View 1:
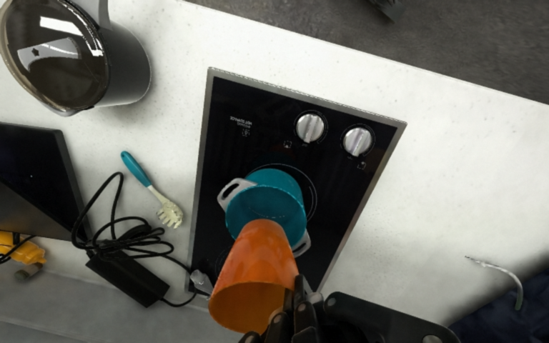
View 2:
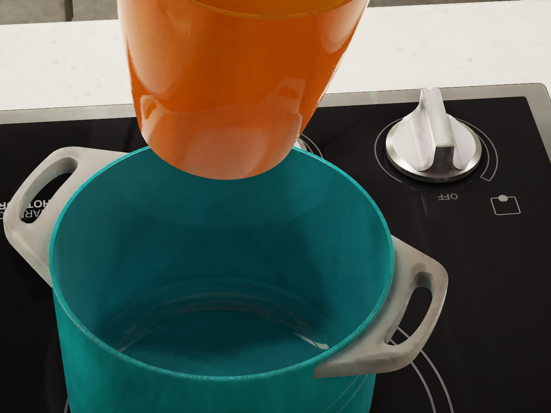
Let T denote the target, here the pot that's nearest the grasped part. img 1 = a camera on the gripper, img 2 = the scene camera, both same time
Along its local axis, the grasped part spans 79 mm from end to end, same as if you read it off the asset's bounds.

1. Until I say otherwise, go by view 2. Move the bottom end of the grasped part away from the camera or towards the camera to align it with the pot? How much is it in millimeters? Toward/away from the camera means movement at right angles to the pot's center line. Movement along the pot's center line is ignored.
towards, 13.7 mm
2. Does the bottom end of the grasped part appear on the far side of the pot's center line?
yes
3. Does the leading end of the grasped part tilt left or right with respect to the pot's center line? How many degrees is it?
left, 6°
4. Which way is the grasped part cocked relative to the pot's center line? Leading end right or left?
left
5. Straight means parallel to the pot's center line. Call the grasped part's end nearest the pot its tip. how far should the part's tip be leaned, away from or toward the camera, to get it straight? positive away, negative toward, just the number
-5°
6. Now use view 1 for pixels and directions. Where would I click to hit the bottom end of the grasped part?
[263, 235]
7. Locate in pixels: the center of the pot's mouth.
[265, 222]
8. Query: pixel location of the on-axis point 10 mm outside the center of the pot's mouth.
[264, 226]
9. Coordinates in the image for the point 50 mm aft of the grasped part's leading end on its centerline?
[260, 276]
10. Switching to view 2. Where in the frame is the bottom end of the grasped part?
[217, 123]
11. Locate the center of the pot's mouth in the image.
[221, 247]
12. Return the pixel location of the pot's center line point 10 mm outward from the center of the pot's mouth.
[222, 225]
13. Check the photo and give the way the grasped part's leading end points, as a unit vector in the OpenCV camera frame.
[-0.14, 0.66, 0.74]
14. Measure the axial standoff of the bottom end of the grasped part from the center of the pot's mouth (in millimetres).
42.0 mm
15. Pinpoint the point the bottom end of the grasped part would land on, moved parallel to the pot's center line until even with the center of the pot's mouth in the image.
[216, 218]
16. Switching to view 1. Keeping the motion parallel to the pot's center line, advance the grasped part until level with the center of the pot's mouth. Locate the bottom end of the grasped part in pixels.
[267, 214]
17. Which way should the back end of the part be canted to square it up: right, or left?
It should be canted left.
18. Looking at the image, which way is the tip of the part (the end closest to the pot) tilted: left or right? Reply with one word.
left
